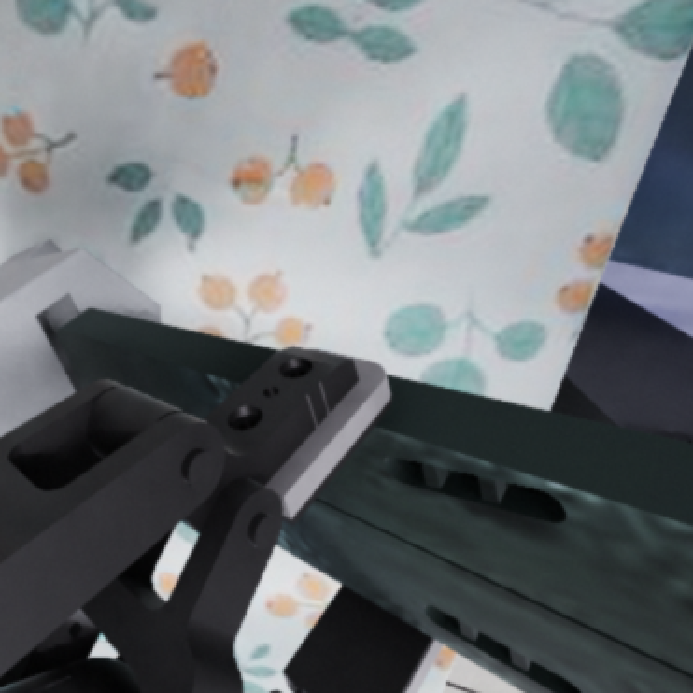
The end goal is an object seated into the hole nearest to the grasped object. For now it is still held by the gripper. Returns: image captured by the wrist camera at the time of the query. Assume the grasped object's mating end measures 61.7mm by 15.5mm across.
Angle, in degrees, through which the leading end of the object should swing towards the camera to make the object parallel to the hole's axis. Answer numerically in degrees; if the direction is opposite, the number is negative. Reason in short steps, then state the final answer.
Leading end at (96,377)
50 mm back along its center line: (176,411)
If it were straight, that would be at (184,387)
The difference has a component of 4.2 px closer to the camera
At about 2.02 px/mm, that's 4.2 / 2.02 = 2.1 mm
Its tail end leans asin(2.1 / 50) = 2° that way, so its leading end points farther from the camera
So: 2

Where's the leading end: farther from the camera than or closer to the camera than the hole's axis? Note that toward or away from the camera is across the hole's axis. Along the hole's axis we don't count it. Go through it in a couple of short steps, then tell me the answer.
Leading end at (96,377), hole at (87,369)
Gap along the axis ≈ 4.4 mm
Pushed straight in, it lands at (90,376)
Its miss has a component of 3.9 px farther from the camera
Scale that way ≈ 1.9 px/mm
Offset = 3.9 / 1.9 = 2.1 mm
So: farther

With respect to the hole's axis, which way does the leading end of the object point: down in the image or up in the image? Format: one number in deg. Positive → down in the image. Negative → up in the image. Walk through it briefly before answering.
Leading end at (96,377)
50 mm back along its center line: (176,411)
If it were straight, that would be at (184,387)
The difference has a component of 24.8 px down in the image
At about 3.01 px/mm, that's 24.8 / 3.01 = 8.2 mm
Its tail end leans asin(8.2 / 50) = 9° that way, so its leading end points up in the image
So: -9

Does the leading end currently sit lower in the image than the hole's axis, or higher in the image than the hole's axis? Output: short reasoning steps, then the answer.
Leading end at (96,377), hole at (87,369)
Gap along the axis ≈ 4.4 mm
Pushed straight in, it lands at (90,376)
Its miss has a component of 6.7 px down in the image
Scale that way ≈ 2.42 px/mm
Offset = 6.7 / 2.42 = 2.8 mm
So: lower

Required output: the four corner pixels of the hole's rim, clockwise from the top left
(35,315), (69,292), (132,417), (104,446)

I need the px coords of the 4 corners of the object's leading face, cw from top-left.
(55,331), (85,310), (133,418), (107,441)

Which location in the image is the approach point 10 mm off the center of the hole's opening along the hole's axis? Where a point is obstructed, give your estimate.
(101,371)

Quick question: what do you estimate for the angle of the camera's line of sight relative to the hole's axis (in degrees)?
36

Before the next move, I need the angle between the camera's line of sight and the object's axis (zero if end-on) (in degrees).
36

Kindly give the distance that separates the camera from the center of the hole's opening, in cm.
22.6 cm
